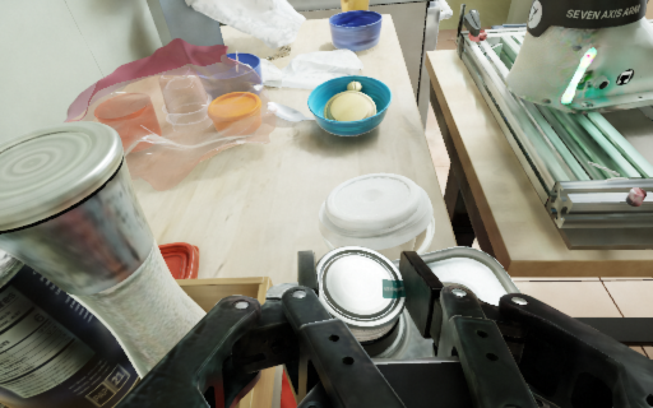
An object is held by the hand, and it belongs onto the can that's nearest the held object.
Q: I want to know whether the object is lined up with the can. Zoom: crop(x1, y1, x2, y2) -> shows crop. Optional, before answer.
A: crop(260, 218, 450, 408)
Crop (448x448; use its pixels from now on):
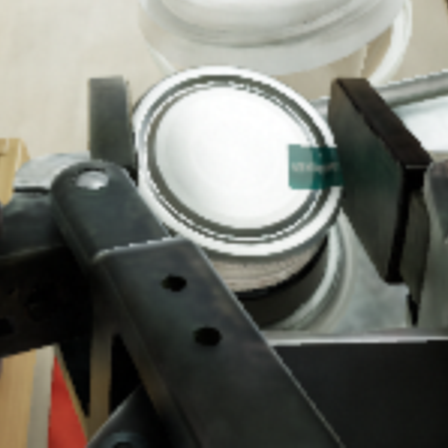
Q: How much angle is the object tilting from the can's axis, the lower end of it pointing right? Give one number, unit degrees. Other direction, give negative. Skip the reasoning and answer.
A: -12
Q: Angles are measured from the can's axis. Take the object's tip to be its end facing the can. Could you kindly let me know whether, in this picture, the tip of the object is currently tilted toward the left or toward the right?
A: The tip is tilted toward the left.
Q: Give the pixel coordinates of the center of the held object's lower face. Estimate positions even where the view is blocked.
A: [221, 189]
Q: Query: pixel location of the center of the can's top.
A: [237, 211]
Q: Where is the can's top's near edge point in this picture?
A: [240, 302]
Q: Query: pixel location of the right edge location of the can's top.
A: [331, 210]
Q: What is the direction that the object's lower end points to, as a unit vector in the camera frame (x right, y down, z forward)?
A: [-0.14, 0.71, 0.69]
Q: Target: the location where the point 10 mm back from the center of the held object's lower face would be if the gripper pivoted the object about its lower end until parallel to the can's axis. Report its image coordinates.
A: [220, 160]
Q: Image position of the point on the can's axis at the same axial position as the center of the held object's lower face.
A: [236, 186]
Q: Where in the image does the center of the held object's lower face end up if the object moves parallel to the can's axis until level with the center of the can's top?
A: [223, 214]
